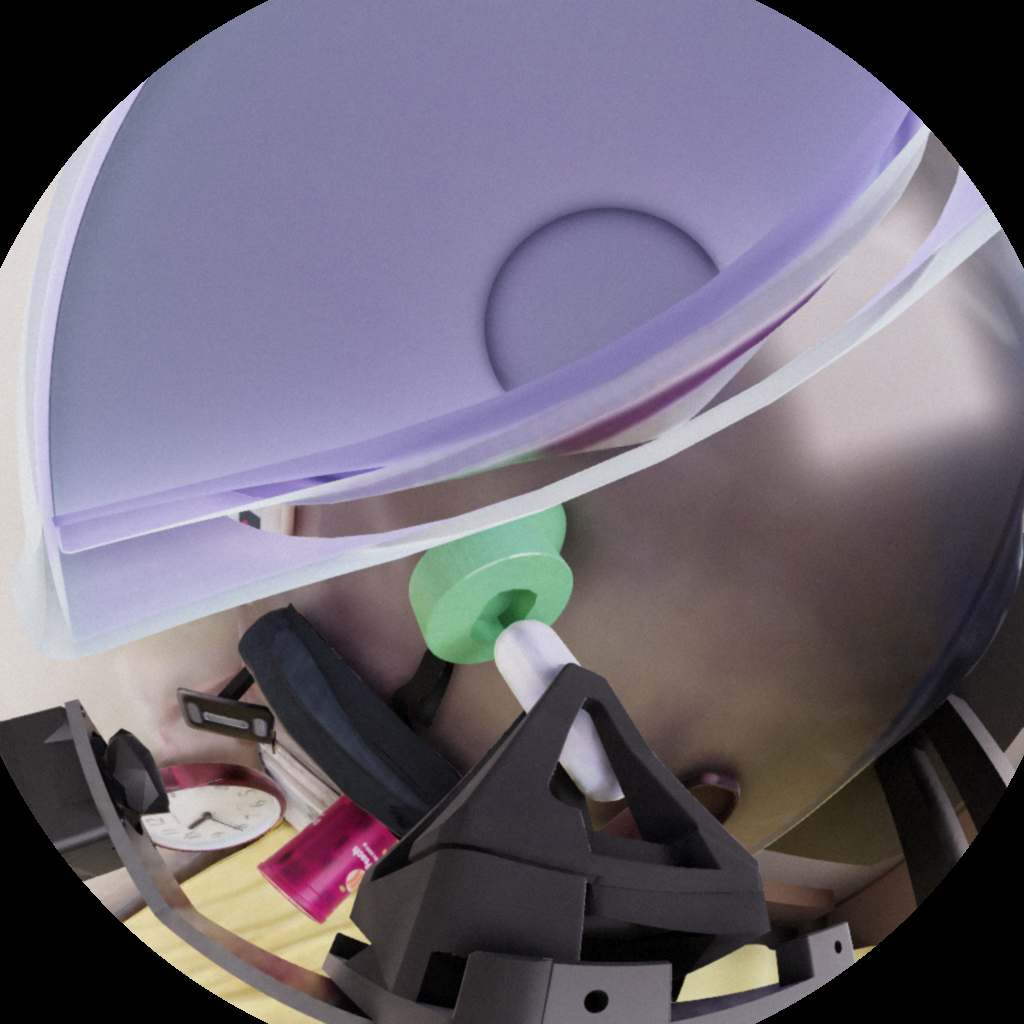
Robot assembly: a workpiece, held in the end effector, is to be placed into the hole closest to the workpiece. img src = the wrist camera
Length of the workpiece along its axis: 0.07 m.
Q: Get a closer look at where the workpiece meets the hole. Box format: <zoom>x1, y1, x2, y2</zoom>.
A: <zoom>400, 550, 670, 820</zoom>
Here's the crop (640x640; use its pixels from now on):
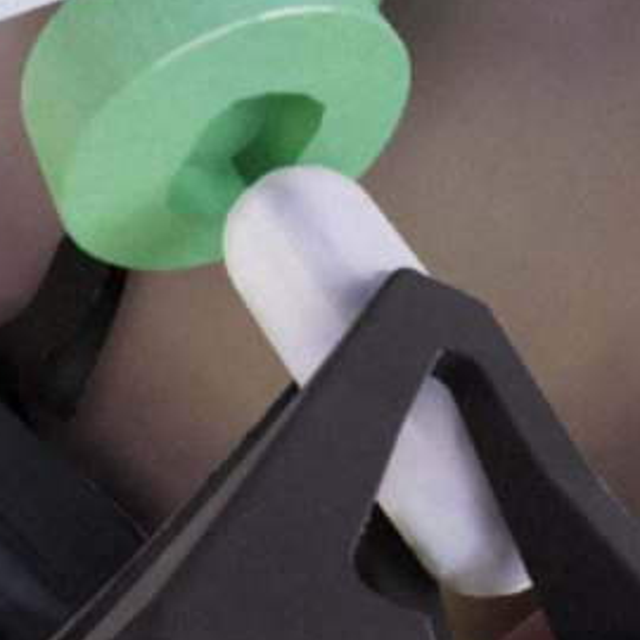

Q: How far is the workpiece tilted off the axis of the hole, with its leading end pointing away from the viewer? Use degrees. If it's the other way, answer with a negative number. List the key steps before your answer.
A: If it were straight, the workpiece would be seen about 60° from end-on
It's seen about 64° from end-on
Its tail end leans 64 - 60 = 4° away from the viewer, so its leading end points toward the viewer
Final answer: -4

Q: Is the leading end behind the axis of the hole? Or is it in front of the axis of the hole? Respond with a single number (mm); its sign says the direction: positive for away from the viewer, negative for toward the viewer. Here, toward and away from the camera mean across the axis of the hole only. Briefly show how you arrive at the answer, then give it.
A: Leading end at (264,188), hole at (245,156)
Gap along the axis ≈ 8.1 mm
Pushed straight in, it lands at (242,149)
Its miss has a component of 8.0 px toward the viewer
Scale that way ≈ 3.4 px/mm
Offset = 8.0 / 3.4 = 2.4 mm
Final answer: -2.4

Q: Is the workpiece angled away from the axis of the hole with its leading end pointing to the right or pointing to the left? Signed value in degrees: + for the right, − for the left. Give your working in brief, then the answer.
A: Leading end at (264,188)
50 mm back along its center line: (458,459)
If it were straight, that would be at (436,469)
The difference has a component of 24.3 px to the right
At about 7.8 px/mm, that's 24.3 / 7.8 = 3.1 mm
Its tail end leans asin(3.1 / 50) = 4° that way, so its leading end points to the left
Final answer: -4

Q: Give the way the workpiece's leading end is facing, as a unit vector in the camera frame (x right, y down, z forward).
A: [-0.50, -0.58, 0.64]
